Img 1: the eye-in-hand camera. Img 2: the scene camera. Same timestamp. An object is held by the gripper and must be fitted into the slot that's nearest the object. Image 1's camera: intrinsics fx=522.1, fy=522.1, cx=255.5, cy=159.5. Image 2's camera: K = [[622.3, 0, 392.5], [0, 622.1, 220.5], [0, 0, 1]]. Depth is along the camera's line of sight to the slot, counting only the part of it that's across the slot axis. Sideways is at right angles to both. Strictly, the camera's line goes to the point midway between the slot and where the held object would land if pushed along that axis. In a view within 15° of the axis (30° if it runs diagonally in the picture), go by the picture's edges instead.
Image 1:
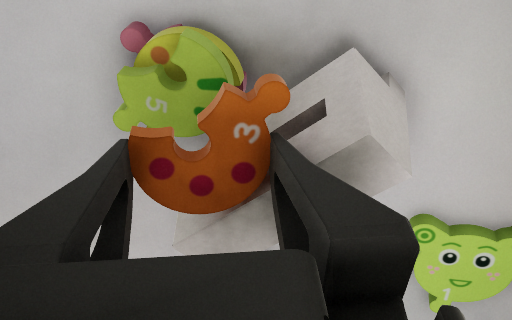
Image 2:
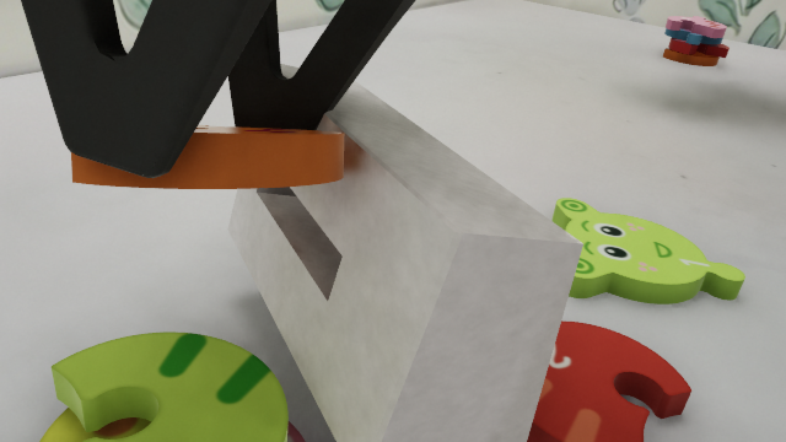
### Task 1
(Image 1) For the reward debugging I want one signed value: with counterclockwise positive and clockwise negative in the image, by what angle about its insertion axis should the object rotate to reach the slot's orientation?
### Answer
-17.8°
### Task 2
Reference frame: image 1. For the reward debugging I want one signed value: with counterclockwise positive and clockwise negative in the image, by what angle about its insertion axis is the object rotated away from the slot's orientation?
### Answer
17.8°
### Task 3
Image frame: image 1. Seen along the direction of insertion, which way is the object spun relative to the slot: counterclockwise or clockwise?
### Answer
It's spun counterclockwise.
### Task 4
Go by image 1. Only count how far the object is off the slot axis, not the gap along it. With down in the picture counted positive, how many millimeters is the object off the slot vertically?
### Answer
23.7 mm
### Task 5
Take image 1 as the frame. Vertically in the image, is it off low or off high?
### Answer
Low
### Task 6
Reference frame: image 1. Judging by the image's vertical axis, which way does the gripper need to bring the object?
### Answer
Up
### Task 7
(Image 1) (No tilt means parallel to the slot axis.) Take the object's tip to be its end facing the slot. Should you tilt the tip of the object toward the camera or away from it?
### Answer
away
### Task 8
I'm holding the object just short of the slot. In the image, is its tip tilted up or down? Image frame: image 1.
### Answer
Down
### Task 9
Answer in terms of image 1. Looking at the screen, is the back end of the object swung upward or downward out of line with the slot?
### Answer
upward
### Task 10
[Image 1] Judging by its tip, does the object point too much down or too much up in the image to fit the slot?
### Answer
down
